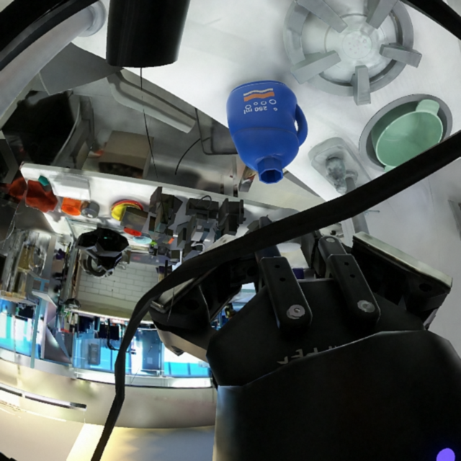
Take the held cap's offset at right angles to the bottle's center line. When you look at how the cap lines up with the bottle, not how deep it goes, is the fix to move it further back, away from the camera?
No
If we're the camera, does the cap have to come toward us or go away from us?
toward us
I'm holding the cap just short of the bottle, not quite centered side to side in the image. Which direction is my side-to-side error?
Rightward.
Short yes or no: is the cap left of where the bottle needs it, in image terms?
No
